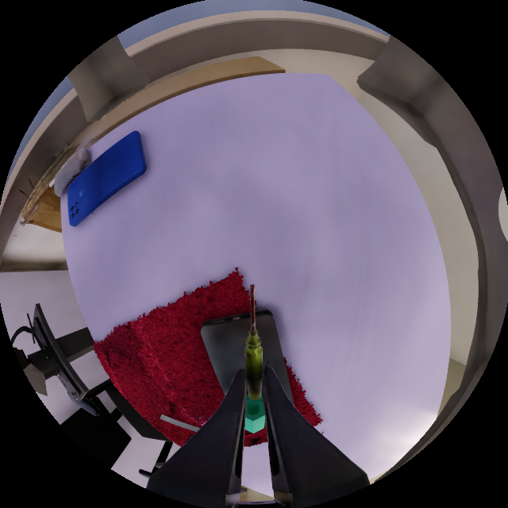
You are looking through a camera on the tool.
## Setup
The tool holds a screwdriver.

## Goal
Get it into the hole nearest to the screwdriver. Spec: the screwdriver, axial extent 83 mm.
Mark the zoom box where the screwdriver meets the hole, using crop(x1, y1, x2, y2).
crop(200, 360, 300, 460)
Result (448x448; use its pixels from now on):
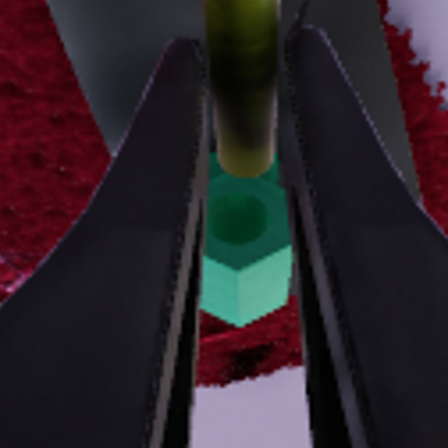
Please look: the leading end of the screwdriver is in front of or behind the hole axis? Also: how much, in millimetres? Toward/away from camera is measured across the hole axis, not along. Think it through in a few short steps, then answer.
Leading end at [246, 157], hole at [237, 218]
Gap along the axis ≈ 21.6 mm
Pushed straight in, it lands at [246, 207]
Its miss has a component of 10.9 px away from the viewer
Scale that way ≈ 5.04 px/mm
Offset = 10.9 / 5.04 = 2.2 mm
Answer: 2.2 mm behind
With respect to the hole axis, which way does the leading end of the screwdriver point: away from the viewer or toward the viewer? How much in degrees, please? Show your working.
Leading end at [246, 157]
30 mm back along its center line: [242, 45]
If it were straight, that would be at [245, 57]
The difference has a component of 12.4 px away from the viewer
At about 6.54 px/mm, that's 12.4 / 6.54 = 1.9 mm
Its tail end leans asin(1.9 / 30) = 4° that way, so its leading end points toward the viewer
Answer: 4 degrees toward
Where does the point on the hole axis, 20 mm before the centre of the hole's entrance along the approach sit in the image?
[235, 174]
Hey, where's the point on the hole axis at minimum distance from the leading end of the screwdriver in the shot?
[235, 170]
